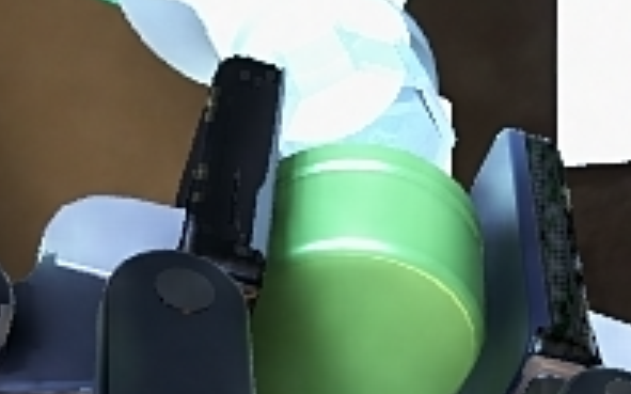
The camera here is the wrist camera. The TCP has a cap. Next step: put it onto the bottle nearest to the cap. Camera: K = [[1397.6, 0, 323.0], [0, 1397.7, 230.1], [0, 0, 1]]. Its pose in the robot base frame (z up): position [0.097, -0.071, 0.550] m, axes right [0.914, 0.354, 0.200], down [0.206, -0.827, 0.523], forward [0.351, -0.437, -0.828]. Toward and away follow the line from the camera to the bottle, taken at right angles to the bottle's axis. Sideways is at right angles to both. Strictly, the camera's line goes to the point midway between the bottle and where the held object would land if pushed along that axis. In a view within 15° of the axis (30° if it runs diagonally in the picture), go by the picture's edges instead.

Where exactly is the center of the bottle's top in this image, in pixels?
[361, 149]
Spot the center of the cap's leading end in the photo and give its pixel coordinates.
[356, 241]
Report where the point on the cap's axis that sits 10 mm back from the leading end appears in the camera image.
[352, 305]
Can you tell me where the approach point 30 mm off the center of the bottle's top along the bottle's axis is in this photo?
[430, 298]
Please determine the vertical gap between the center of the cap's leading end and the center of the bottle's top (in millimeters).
11
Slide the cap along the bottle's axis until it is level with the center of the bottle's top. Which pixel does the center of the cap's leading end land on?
[334, 190]
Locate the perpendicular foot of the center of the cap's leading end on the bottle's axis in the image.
[384, 199]
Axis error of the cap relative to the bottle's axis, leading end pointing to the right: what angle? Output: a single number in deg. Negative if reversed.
16.8
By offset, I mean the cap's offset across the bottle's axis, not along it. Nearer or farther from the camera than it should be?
farther
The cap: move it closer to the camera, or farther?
Closer
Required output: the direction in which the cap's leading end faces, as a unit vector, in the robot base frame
[0.18, 0.23, -0.96]
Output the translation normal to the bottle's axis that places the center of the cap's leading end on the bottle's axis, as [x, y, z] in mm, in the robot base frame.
[1.0, 5.8, 0.0]
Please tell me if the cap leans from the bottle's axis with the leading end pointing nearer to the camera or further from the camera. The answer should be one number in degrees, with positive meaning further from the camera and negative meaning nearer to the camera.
-2.6
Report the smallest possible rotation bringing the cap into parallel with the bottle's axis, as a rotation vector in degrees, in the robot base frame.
[-13, 11, 0]
